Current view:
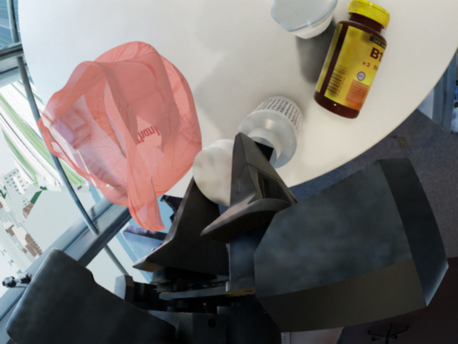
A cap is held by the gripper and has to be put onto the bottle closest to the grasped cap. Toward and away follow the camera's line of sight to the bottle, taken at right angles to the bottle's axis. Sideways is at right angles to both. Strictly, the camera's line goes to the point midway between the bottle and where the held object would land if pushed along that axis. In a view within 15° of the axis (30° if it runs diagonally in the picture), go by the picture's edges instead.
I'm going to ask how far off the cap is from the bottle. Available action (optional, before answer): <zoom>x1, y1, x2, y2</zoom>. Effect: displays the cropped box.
<zoom>140, 70, 290, 220</zoom>
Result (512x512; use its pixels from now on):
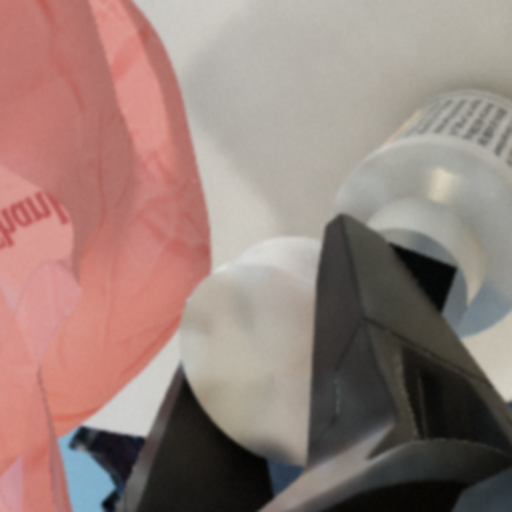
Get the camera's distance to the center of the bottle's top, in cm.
18.5 cm
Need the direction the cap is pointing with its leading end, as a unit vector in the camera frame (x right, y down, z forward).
[0.45, -0.42, 0.78]
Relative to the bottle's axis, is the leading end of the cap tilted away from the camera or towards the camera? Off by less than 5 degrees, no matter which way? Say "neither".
neither
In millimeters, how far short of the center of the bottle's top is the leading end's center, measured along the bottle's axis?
42.5 mm
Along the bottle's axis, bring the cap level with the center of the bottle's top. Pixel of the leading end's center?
(375, 247)
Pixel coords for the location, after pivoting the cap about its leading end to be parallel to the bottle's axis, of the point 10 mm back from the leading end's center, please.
(287, 364)
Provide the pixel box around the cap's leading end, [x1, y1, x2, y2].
[219, 236, 407, 428]
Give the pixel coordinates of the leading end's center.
(308, 337)
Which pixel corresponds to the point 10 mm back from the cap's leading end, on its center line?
(283, 360)
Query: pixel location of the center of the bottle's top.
(403, 289)
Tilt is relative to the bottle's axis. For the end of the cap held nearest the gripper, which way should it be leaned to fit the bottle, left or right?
right
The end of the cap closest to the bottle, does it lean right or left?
It leans right.
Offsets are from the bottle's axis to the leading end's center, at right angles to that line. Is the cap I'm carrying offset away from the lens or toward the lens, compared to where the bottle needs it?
It's offset toward the lens.
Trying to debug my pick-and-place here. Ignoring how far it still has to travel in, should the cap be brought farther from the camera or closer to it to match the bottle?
Farther
